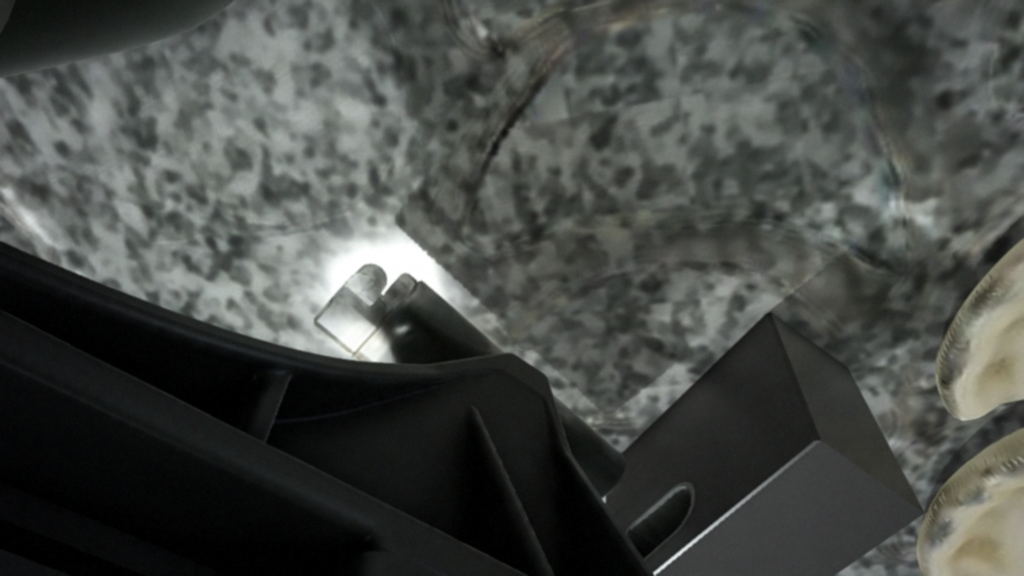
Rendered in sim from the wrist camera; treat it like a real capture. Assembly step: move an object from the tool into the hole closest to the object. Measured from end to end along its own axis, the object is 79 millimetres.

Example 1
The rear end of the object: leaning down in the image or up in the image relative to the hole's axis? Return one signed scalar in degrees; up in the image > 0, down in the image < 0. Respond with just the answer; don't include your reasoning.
6
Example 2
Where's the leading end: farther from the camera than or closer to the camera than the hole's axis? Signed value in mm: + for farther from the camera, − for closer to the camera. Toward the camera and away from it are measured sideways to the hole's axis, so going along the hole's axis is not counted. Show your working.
Leading end at x=594, y=491, hole at x=654, y=527
Gap along the axis ≈ 10.7 mm
Pushed straight in, it lands at x=628, y=513
Its miss has a component of 29.1 px farther from the camera
Scale that way ≈ 1.93 px/mm
Offset = 29.1 / 1.93 = 15.1 mm
=> 15.1
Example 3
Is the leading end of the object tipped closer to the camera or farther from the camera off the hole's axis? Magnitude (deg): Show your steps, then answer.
If it were straight, the object would be seen about 68° from end-on
It's seen about 63° from end-on
Its rear end leans 68 - 63 = 5° closer to the camera, so its leading end points farther from the camera
=> 5 degrees farther
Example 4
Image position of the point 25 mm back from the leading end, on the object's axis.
x=520, y=429
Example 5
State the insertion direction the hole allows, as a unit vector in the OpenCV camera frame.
[0.82, 0.56, 0.12]
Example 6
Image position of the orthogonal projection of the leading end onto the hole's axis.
x=616, y=502
